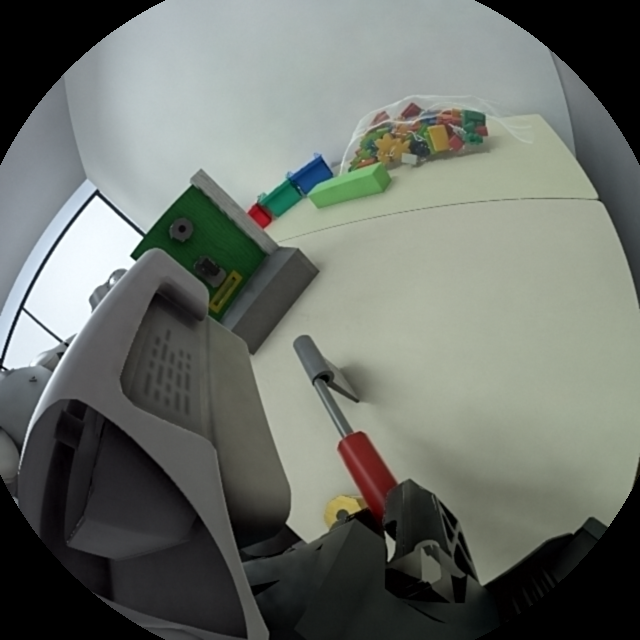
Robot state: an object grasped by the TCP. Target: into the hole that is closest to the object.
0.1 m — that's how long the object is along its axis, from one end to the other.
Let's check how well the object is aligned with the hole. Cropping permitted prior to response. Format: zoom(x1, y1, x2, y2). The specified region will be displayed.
zoom(270, 330, 370, 430)
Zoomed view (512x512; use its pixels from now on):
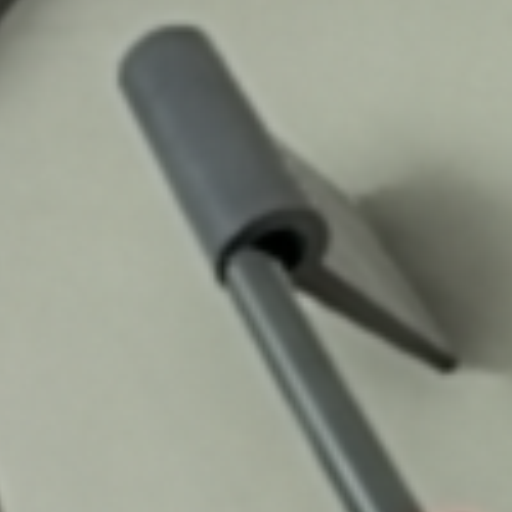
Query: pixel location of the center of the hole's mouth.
(274, 254)
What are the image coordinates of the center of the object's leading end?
(243, 260)
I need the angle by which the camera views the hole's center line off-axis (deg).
50°
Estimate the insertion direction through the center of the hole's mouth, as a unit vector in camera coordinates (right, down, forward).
[-0.37, -0.48, 0.80]
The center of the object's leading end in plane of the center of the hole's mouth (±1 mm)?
Yes
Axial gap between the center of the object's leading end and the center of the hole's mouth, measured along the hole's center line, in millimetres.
0 mm
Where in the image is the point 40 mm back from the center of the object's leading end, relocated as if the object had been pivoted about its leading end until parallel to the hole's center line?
(374, 495)
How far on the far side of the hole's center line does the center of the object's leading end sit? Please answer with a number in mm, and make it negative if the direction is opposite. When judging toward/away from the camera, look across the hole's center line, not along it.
-3
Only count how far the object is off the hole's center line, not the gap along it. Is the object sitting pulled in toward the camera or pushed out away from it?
Pulled in toward the camera, 3 mm.
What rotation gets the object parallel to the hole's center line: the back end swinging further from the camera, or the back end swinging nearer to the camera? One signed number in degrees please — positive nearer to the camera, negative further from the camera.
0
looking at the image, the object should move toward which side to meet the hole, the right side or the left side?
the right side
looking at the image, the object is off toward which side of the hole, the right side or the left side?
the left side
